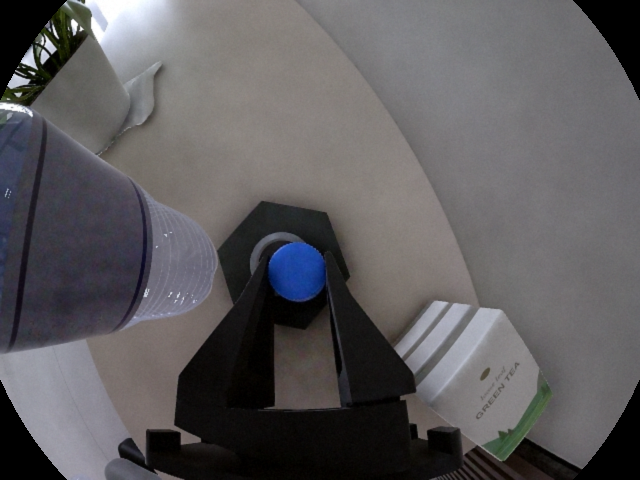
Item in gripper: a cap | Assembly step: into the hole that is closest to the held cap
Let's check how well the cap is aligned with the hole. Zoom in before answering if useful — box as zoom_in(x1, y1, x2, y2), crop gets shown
zoom_in(240, 190, 390, 340)
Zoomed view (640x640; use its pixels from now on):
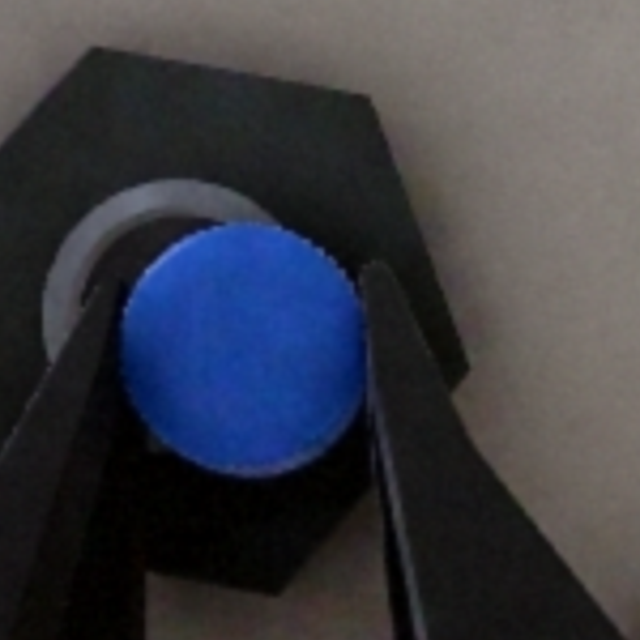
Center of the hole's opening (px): [176, 315]
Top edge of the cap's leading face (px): [253, 244]
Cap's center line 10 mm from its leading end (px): [243, 345]
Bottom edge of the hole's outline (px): [175, 427]
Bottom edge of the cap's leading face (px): [249, 476]
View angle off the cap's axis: 10°
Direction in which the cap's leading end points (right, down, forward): [0.01, 0.29, 0.96]
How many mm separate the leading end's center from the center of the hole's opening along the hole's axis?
Unclear when looking along the axis: probably 3 to 18 mm. A side view would help.
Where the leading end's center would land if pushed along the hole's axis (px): [253, 360]
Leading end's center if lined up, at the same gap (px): [168, 310]
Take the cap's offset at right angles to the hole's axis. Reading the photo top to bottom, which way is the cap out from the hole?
Toward the bottom
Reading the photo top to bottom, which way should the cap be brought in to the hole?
Toward the top
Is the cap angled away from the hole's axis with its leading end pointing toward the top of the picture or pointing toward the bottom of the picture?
Down
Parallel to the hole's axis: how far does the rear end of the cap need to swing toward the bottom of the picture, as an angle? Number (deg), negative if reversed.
7
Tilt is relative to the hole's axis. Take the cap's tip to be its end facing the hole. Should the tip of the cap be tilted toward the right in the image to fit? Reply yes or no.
no
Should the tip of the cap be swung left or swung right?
It should be swung left.
